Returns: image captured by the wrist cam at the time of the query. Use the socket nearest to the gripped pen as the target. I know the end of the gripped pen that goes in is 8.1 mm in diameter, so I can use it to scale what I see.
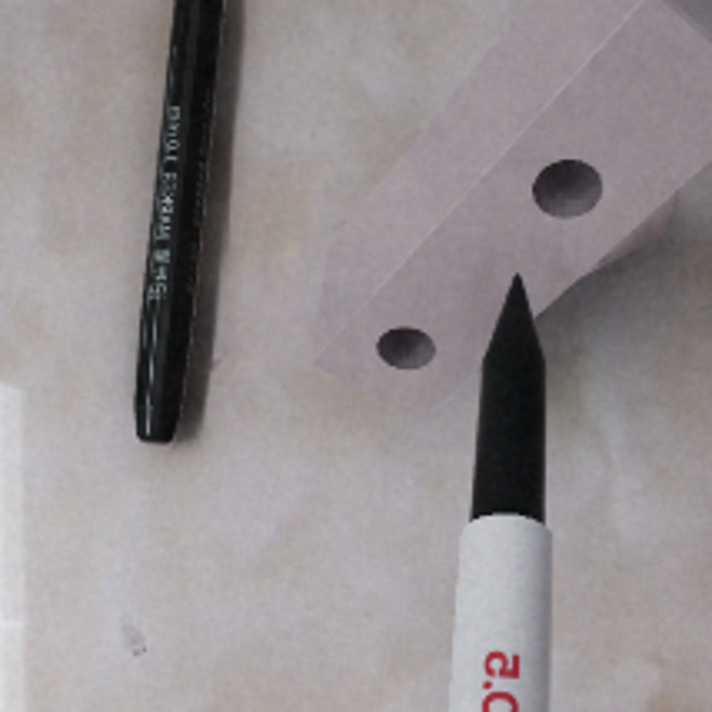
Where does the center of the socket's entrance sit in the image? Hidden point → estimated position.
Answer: (567, 189)
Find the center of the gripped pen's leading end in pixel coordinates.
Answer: (517, 273)
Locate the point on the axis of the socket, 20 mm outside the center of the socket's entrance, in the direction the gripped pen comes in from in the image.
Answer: (571, 296)
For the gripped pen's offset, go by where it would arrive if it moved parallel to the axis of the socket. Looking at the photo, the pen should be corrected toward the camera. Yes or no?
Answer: Yes
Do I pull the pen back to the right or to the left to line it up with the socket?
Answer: right
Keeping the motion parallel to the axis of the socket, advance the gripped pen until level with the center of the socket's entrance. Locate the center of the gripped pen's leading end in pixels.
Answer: (517, 234)
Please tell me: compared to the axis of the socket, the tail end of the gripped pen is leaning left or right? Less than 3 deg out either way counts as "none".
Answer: none
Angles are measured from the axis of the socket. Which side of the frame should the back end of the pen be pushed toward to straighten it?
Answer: Right
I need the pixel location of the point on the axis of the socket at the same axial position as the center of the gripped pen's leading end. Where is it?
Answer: (569, 229)
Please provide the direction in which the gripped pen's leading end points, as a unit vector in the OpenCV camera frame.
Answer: [0.06, -0.85, 0.53]
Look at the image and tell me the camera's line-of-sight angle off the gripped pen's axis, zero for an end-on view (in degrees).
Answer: 45
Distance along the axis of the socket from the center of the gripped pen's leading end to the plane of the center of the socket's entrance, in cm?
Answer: 0.8 cm
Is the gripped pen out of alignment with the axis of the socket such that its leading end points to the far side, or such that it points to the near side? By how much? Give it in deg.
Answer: 4 deg to the near side
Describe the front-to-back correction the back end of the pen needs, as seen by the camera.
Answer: Leaning toward the camera
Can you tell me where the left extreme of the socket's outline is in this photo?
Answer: (532, 191)
